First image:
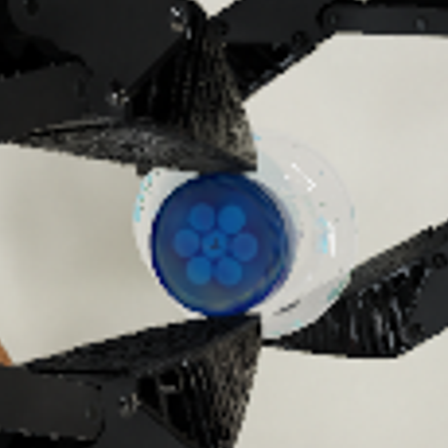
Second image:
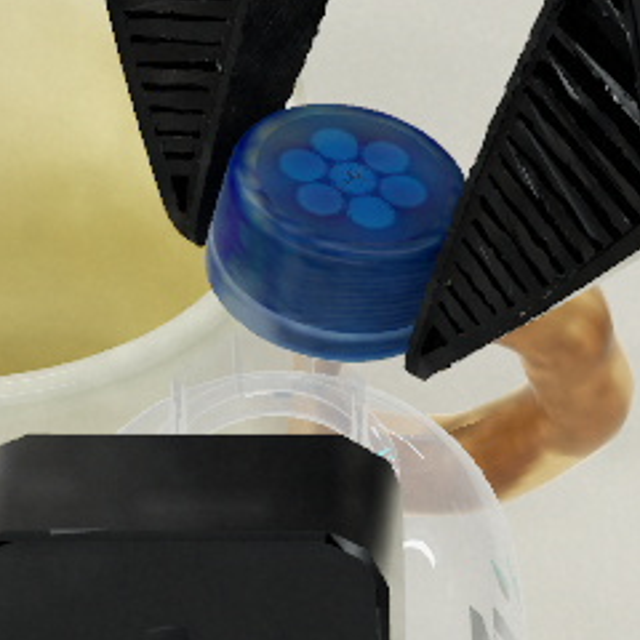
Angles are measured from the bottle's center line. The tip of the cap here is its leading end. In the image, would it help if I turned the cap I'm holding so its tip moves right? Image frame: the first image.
No
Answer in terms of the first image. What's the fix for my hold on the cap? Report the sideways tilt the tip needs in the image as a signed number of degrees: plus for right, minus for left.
-18°
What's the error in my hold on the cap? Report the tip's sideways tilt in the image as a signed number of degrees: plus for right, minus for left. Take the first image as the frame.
18°
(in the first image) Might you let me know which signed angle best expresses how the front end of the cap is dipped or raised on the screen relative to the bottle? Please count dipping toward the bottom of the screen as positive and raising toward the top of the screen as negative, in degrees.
+3°
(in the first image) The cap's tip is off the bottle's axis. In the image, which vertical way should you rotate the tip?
Up
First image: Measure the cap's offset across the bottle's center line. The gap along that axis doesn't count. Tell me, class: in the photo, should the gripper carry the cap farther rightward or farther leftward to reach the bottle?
It should carry it farther rightward.
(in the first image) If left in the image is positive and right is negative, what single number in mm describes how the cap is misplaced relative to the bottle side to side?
+13.2 mm
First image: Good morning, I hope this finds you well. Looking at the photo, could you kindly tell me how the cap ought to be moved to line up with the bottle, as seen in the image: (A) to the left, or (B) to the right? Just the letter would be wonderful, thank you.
B
